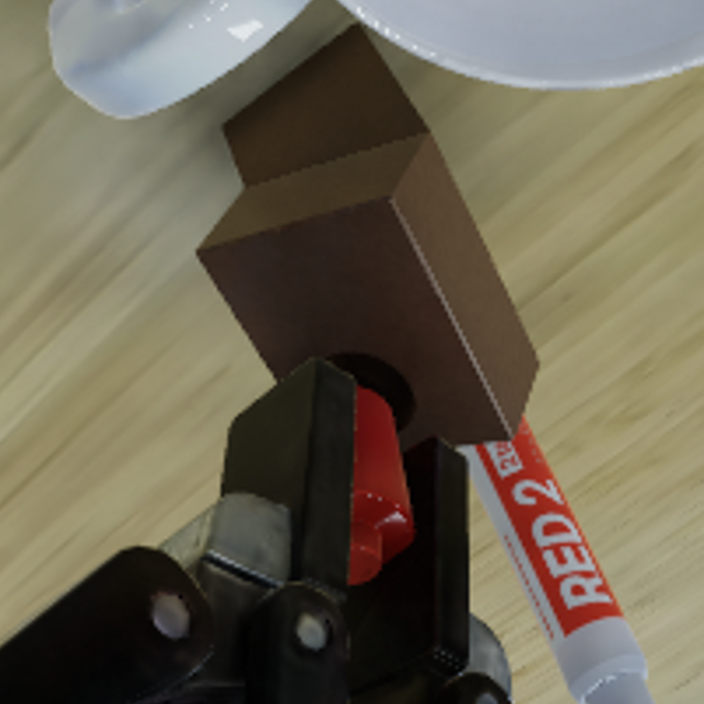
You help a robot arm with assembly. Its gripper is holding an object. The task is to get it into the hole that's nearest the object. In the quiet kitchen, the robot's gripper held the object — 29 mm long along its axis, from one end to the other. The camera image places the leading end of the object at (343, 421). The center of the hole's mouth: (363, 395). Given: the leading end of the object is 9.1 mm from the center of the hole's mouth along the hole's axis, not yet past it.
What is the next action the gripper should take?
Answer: Tilt the object's back end 20 degrees left and 8 degrees farther from the camera, pivoting on its leading end. Move the object 1.0 mm right and 2.4 mm farther from the camera. Then slide it straight in.
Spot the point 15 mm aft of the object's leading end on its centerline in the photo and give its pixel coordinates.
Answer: (346, 493)
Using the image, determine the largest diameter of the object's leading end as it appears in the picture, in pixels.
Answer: 100
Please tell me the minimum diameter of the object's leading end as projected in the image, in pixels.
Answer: 72
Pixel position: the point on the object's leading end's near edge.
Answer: (358, 384)
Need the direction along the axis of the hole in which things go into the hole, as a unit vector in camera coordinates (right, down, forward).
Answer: [0.33, -0.67, 0.66]
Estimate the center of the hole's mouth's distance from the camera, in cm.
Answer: 17.2 cm
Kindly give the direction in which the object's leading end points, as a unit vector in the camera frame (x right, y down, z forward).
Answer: [-0.04, -0.70, 0.71]
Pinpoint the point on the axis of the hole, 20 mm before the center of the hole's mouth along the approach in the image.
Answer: (319, 482)
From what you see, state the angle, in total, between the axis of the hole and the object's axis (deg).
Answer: 22
